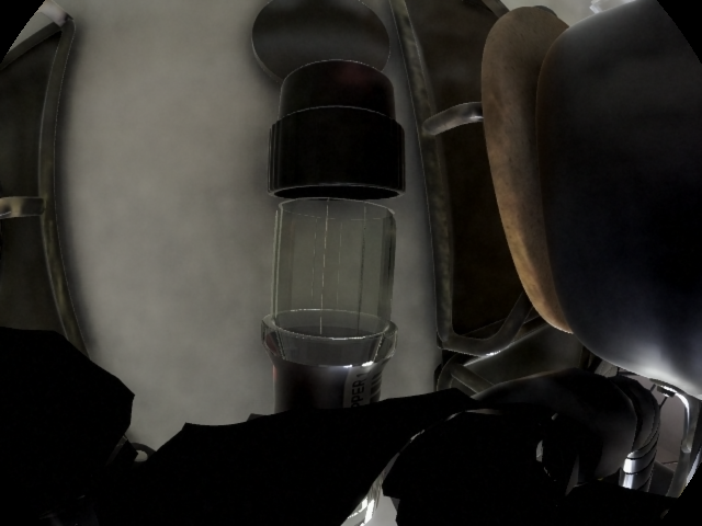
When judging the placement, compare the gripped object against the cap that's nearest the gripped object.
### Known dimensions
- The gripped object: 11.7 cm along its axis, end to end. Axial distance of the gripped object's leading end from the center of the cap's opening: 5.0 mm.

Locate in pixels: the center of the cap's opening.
(336, 194)

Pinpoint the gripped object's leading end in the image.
(336, 210)

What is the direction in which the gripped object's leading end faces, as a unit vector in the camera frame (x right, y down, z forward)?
[0.06, -1.00, -0.01]

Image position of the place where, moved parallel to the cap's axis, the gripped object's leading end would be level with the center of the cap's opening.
(336, 194)

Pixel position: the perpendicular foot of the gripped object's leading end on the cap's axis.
(336, 210)

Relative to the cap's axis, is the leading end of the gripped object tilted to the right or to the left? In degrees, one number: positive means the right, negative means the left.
+4

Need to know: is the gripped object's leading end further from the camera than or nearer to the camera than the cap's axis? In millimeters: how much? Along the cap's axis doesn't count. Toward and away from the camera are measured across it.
Unclear from this view: somewhere between 4 mm nearer and 10 mm further. A closer look or another angle would help.

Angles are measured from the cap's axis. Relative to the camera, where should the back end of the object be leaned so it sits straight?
Away from the camera
